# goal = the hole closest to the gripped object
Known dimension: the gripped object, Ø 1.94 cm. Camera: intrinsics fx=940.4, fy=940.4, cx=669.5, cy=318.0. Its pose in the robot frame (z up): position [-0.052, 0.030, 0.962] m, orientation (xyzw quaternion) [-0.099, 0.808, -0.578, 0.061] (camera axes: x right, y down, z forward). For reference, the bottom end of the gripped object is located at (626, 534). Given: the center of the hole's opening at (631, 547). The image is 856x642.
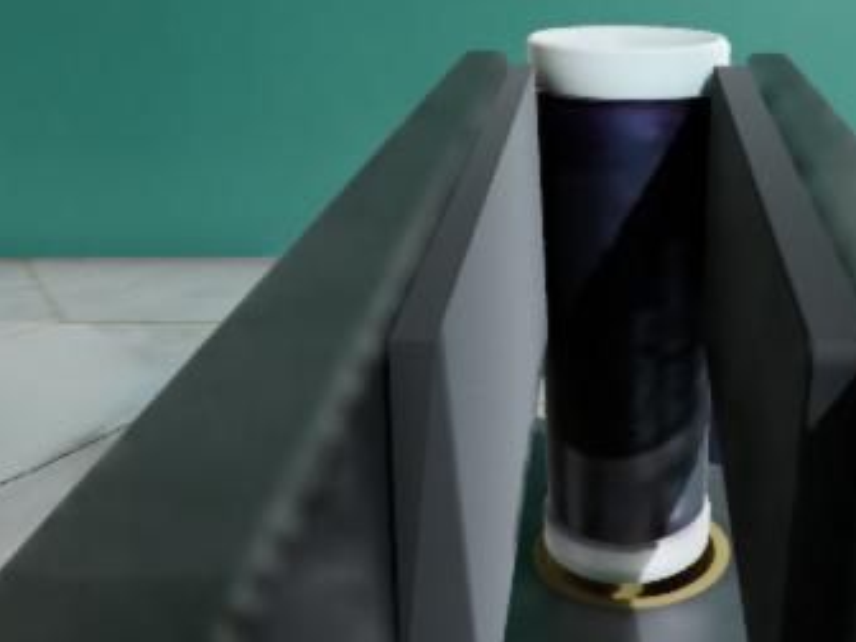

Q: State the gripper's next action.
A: Tilt the gripped object's tail end 4° farther from the camera, pivoting on its bottom. Shift the gripped object 0.5 mm right. Then guide it straight in.
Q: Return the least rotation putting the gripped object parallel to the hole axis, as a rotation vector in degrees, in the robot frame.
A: [4, 1, 0]
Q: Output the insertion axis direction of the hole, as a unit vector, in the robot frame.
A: [0.00, 0.00, -1.00]
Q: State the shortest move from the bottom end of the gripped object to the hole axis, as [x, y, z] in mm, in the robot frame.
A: [-0.5, -0.3, 0.0]
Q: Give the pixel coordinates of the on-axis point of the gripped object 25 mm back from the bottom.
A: (627, 343)
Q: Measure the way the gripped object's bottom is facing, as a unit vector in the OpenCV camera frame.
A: [-0.02, 0.92, 0.39]
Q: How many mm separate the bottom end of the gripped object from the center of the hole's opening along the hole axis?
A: 2.0 mm
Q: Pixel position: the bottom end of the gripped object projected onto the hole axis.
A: (631, 533)
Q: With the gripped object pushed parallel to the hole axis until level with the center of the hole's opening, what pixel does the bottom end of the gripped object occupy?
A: (626, 548)
